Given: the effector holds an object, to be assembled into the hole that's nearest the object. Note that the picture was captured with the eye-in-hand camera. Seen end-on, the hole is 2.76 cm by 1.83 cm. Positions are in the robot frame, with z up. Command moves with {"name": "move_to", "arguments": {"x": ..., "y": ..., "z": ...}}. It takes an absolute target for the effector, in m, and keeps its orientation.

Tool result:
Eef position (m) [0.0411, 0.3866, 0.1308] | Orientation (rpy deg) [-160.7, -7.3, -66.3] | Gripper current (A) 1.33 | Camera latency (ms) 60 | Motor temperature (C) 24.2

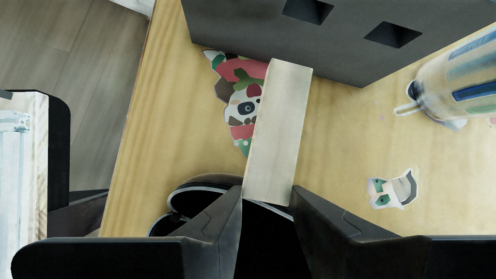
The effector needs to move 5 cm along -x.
{"name": "move_to", "arguments": {"x": -0.0089, "y": 0.3866, "z": 0.1308}}
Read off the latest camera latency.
60 ms
